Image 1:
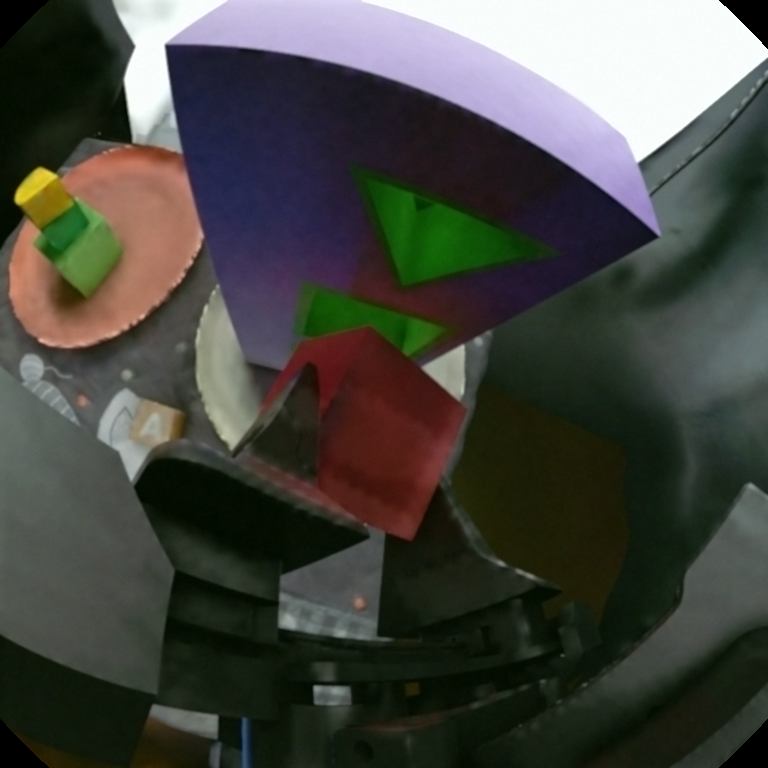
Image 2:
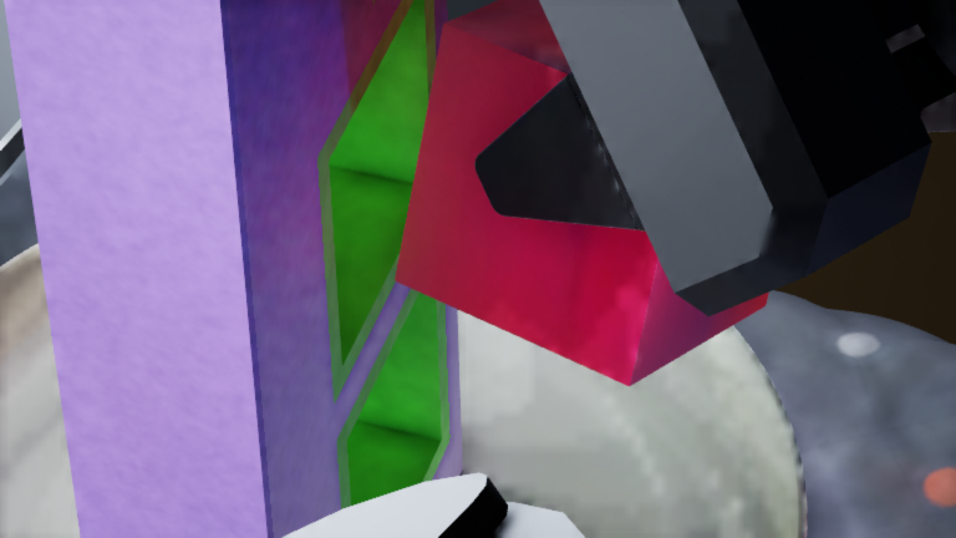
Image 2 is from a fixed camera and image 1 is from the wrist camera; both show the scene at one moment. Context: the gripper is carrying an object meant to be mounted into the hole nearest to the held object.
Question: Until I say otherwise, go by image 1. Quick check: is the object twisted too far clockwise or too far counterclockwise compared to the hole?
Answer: clockwise

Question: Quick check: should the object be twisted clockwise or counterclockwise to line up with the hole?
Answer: counterclockwise

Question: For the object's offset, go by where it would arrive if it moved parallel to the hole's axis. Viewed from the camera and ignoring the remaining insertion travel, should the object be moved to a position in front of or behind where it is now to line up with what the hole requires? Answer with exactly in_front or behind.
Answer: behind

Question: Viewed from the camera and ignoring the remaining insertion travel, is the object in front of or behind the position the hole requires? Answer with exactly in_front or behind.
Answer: in_front

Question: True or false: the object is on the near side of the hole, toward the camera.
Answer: True

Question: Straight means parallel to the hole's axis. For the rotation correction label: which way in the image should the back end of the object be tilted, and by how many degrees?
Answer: Right, 15°

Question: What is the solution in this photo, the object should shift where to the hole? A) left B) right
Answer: A

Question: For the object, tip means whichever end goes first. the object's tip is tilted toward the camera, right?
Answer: no
